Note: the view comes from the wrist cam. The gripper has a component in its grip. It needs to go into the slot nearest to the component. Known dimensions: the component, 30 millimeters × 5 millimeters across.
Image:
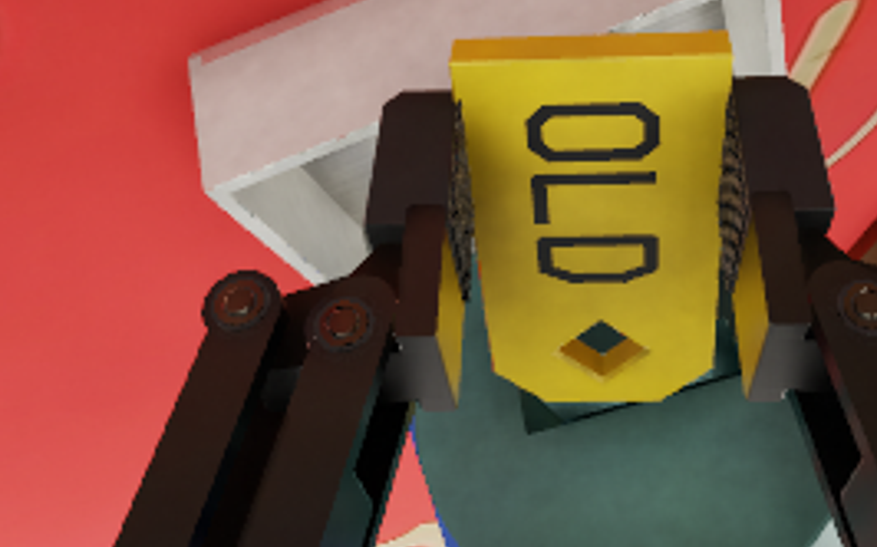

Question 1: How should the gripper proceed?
Swing the component's rear end 11° left and 21° down in the image, pivoting on its leading end. Roll it 10° counterclockwise, as seen from its rear end. Shift the component 1.8 mm right and 3.9 mm up in the image. Then guide it straight in.
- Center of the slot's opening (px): (627, 376)
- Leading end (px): (603, 387)
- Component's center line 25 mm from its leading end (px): (598, 266)
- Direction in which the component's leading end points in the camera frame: [0.05, 0.78, 0.62]
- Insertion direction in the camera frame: [0.26, 0.49, 0.83]
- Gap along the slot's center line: 8.6 mm
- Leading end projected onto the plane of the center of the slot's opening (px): (616, 403)
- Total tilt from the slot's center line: 24°
